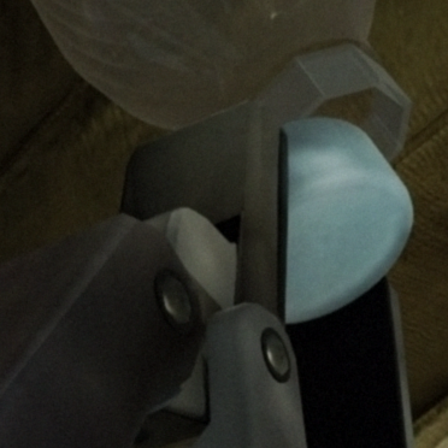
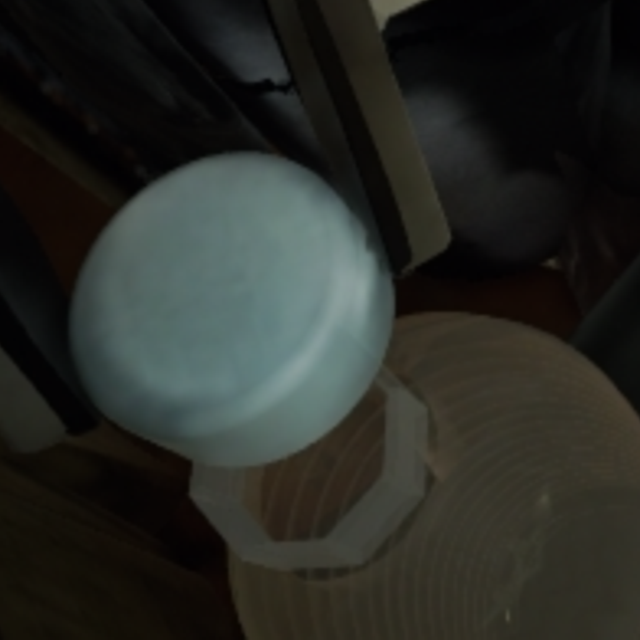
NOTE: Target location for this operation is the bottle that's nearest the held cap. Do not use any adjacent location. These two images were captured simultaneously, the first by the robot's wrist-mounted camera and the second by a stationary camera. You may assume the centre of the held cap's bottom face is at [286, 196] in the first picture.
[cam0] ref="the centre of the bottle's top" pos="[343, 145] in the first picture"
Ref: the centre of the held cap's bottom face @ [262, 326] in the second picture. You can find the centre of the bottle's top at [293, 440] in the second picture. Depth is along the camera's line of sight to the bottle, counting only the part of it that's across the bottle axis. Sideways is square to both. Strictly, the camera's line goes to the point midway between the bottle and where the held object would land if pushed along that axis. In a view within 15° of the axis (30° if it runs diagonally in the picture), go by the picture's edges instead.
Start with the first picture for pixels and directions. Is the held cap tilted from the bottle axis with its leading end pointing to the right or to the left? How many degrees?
Right, 1°
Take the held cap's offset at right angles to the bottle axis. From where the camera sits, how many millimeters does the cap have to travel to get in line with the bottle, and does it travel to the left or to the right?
11.4 mm, to the right
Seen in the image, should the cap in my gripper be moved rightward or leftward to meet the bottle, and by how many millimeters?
Rightward, 11.4 mm
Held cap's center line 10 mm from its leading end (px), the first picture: [315, 243]
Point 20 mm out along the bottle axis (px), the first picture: [408, 235]
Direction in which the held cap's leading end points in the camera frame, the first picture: [-0.41, -0.69, 0.60]
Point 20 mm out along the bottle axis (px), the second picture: [198, 385]
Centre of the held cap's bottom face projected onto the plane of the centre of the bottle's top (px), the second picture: [279, 339]
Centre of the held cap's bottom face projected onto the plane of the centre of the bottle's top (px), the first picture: [274, 178]
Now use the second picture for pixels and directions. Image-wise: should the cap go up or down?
Down
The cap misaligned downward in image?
No
